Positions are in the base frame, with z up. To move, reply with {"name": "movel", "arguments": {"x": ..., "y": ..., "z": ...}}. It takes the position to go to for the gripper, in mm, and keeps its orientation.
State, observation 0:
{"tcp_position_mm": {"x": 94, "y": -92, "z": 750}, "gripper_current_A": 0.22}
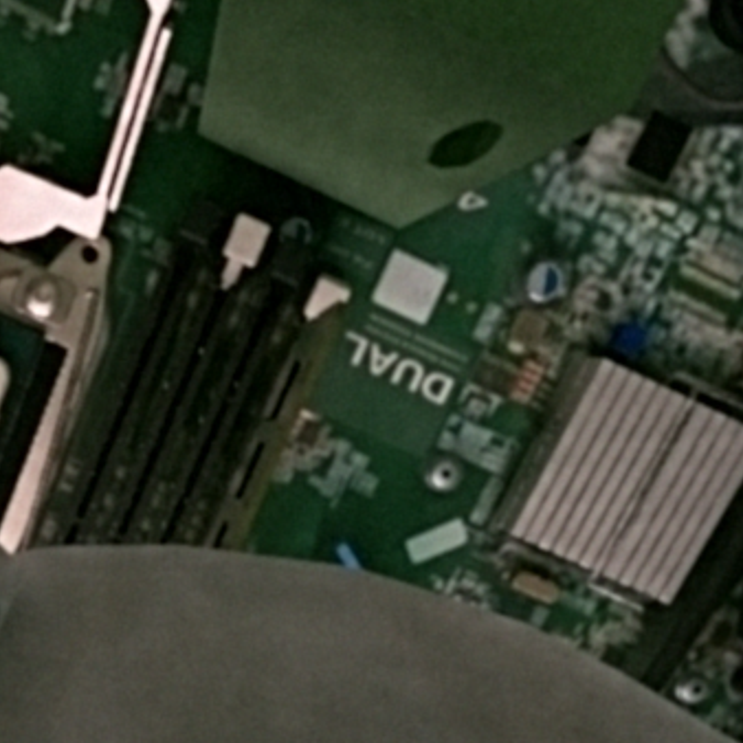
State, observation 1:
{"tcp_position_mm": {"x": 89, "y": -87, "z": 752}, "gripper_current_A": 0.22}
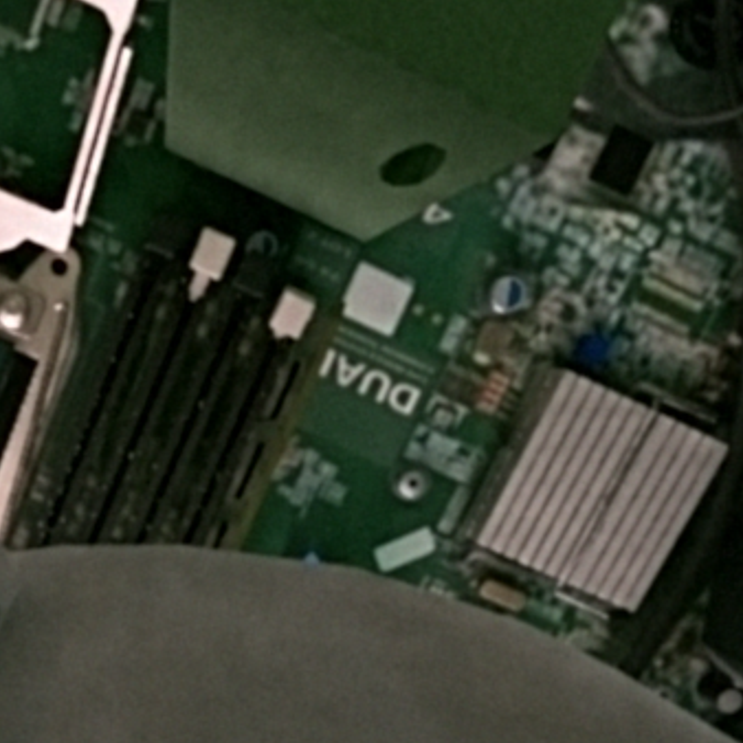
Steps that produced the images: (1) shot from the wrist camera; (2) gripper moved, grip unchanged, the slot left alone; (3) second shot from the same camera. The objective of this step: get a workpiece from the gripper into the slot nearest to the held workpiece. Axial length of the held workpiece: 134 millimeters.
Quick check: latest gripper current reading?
0.22 A

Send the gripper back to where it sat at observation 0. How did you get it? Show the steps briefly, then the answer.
Now at {"x": 89, "y": -87, "z": 752}
Move by {"x": 5, "y": -5, "z": -2}
x: 89 + 5 = 94
y: -87 - 5 = -92
z: 752 - 2 = 750
Answer: {"name": "movel", "arguments": {"x": 94, "y": -92, "z": 750}}

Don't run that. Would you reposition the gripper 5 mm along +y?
{"name": "movel", "arguments": {"x": 89, "y": -82, "z": 752}}
